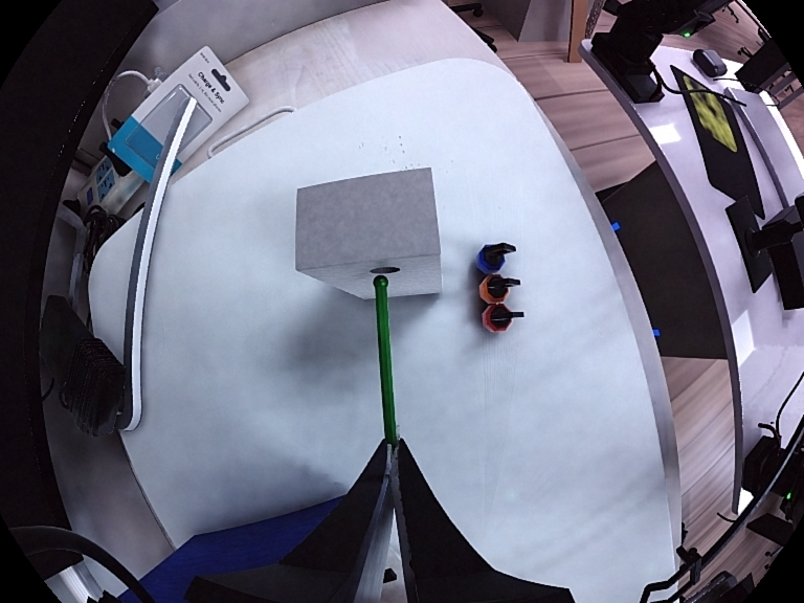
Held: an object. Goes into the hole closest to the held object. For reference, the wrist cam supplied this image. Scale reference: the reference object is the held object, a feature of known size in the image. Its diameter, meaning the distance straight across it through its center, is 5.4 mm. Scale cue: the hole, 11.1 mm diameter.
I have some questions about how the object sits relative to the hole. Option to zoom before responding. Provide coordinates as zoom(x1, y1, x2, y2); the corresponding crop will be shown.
zoom(300, 240, 440, 380)
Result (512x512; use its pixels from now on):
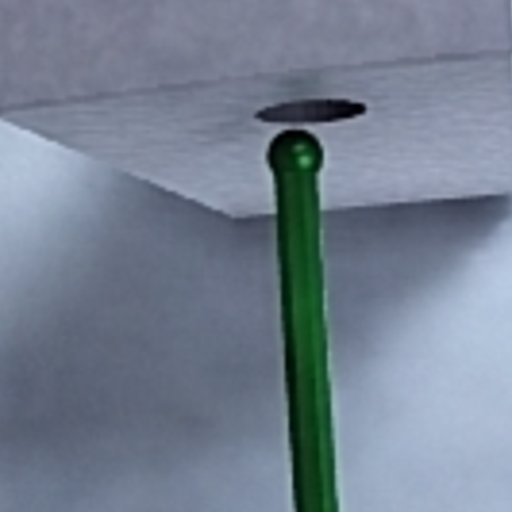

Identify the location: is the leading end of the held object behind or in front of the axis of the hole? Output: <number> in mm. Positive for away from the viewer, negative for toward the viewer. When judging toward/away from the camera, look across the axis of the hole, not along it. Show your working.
Leading end at (293, 129), hole at (311, 112)
Gap along the axis ≈ 2.3 mm
Pushed straight in, it lands at (292, 105)
Its miss has a component of 8.5 px toward the viewer
Scale that way ≈ 2.18 px/mm
Offset = 8.5 / 2.18 = 3.9 mm
Final answer: -3.9

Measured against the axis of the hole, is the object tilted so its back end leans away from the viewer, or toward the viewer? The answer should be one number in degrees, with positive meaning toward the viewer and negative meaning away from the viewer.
0

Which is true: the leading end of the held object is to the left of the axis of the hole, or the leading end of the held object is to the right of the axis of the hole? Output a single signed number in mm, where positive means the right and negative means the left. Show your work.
Leading end at (293, 129), hole at (311, 112)
Gap along the axis ≈ 2.3 mm
Pushed straight in, it lands at (292, 105)
Its miss has a component of 18.7 px to the left
Scale that way ≈ 10.3 px/mm
Offset = 18.7 / 10.3 = 1.8 mm
Final answer: -1.8
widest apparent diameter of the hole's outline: 112 px
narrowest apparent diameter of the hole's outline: 23 px
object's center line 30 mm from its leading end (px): (312, 444)
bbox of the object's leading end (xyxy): [268, 123, 318, 134]
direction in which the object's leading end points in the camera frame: [-0.06, -0.99, 0.12]
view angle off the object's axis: 78°
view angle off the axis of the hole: 78°
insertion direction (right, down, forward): [-0.07, -0.99, 0.11]
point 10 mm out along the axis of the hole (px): (317, 212)
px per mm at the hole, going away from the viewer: 2.1
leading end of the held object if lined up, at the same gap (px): (312, 135)
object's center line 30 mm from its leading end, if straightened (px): (314, 444)
